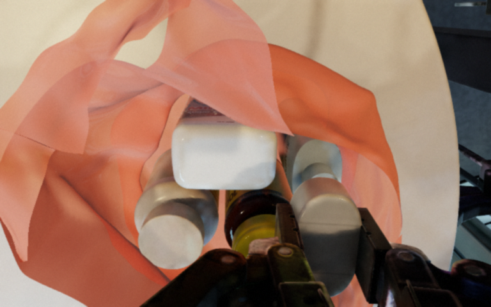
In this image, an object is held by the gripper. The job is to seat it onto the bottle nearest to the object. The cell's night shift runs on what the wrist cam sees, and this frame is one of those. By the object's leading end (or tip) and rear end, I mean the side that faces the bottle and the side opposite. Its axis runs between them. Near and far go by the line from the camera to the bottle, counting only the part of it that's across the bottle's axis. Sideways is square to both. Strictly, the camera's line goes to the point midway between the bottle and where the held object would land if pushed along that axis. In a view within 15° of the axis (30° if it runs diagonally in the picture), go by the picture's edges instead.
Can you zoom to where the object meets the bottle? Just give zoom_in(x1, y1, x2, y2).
zoom_in(190, 127, 370, 307)
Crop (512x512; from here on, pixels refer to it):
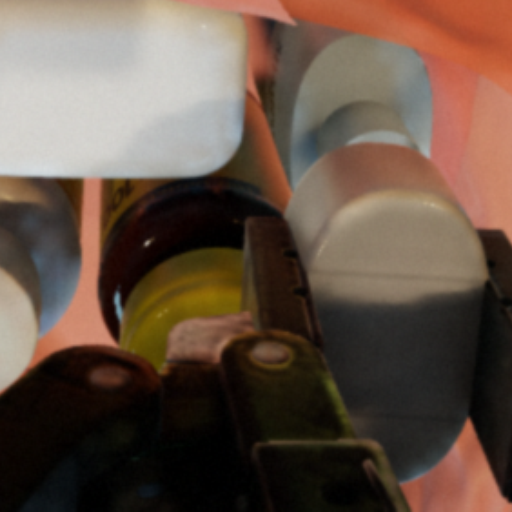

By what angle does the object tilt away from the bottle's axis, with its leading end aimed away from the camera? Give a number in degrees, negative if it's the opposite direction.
7

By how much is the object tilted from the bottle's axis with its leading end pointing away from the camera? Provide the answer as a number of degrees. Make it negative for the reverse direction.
7

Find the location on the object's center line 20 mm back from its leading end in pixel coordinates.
[387, 345]

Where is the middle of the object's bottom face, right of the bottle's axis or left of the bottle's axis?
left

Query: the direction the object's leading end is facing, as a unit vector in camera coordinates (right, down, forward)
[0.02, -0.26, 0.96]

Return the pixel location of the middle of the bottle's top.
[377, 175]

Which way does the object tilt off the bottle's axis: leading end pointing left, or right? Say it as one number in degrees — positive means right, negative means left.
0

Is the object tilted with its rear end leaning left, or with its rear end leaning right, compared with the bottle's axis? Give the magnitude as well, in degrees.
0 degrees

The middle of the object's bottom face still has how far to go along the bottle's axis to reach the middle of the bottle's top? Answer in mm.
34.3 mm

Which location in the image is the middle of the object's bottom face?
[363, 280]
